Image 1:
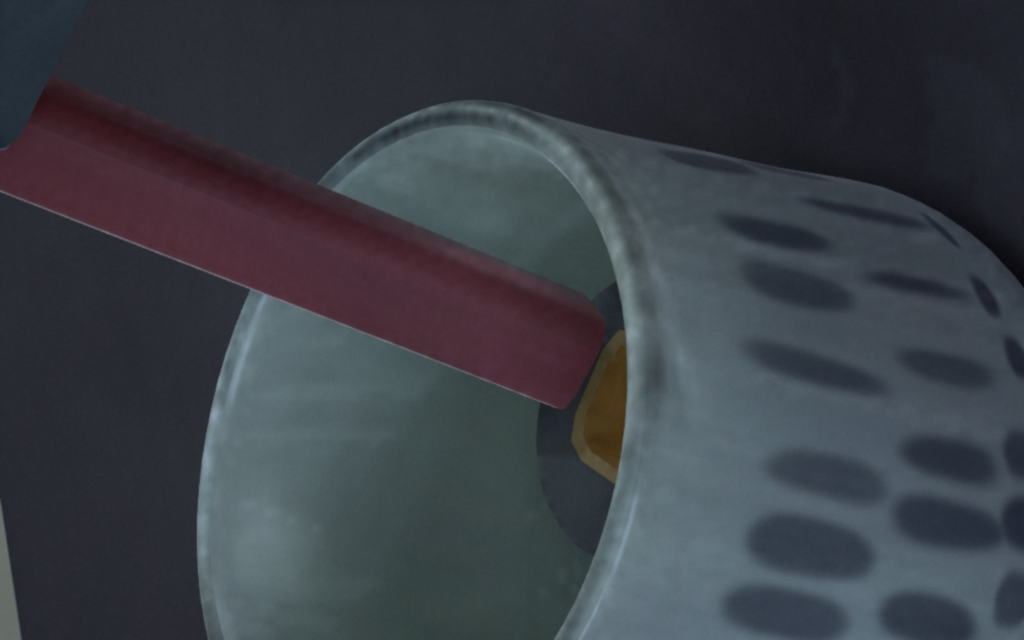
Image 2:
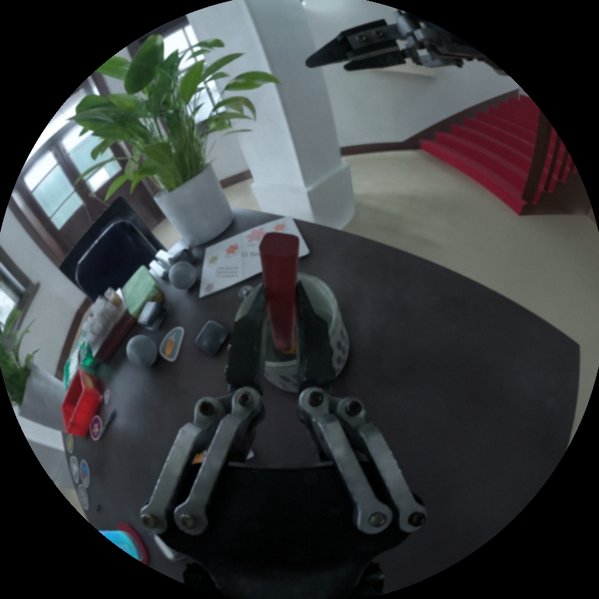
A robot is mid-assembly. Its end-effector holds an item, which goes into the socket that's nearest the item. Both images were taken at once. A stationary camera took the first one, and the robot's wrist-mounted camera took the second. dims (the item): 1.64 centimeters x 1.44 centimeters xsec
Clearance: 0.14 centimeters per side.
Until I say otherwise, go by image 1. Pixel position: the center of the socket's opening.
(634, 412)
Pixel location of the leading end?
(570, 350)
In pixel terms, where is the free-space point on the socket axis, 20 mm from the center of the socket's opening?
(531, 385)
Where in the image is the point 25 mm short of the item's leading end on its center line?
(415, 288)
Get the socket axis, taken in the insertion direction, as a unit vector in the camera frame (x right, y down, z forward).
[0.75, 0.21, 0.63]
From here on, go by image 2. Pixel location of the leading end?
(284, 343)
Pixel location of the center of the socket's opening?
(292, 344)
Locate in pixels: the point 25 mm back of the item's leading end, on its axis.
(283, 332)
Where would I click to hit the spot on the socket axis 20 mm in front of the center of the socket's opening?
(287, 335)
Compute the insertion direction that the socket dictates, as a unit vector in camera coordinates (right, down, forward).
[0.23, 0.57, 0.79]
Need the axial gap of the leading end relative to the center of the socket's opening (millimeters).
18.4
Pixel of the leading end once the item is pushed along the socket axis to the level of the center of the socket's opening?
(289, 350)
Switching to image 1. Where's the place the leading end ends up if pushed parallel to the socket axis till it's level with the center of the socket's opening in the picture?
(664, 376)
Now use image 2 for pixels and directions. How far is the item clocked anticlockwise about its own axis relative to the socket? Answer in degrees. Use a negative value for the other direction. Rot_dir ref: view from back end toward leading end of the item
-6.8
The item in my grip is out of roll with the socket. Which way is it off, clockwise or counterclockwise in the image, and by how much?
Clockwise, by 6.8°.
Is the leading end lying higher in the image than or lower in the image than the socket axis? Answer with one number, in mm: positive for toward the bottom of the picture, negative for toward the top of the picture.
6.7
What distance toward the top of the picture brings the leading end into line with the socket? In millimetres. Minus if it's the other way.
6.7
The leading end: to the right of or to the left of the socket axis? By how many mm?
3.4 mm left
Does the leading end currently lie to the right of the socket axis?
No
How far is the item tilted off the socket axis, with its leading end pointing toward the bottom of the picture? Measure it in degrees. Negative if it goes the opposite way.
-3.6
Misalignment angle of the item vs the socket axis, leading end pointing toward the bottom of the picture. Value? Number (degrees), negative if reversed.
-3.6
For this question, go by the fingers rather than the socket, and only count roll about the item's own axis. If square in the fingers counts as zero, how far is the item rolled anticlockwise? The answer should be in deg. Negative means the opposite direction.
-11.8
